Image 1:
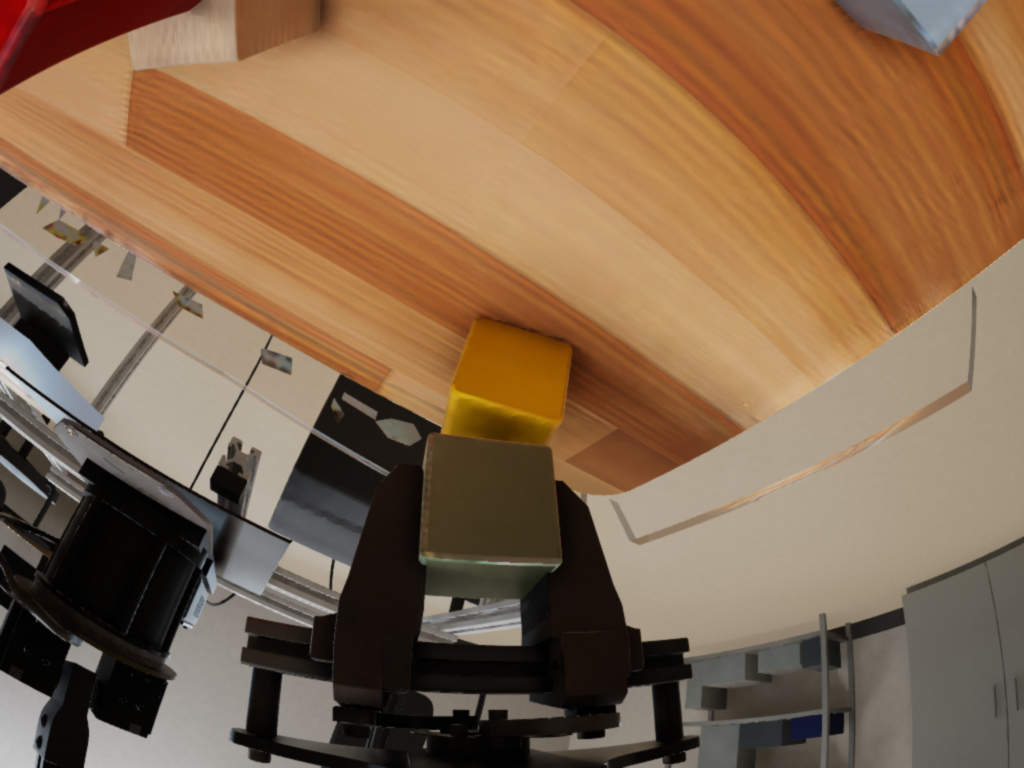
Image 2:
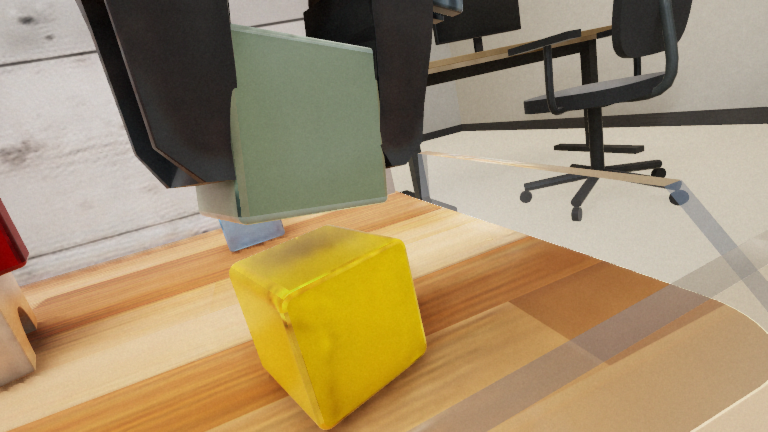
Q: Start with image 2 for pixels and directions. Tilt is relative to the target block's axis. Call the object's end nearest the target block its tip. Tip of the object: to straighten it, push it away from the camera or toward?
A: Away
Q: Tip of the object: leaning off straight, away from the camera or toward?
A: Toward
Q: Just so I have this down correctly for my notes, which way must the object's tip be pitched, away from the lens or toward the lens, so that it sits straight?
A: Away
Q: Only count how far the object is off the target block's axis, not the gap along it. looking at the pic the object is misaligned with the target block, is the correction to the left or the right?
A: to the right
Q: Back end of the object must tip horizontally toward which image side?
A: Left
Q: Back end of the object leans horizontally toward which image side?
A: Right
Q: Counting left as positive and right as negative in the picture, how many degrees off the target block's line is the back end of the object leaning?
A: -10°
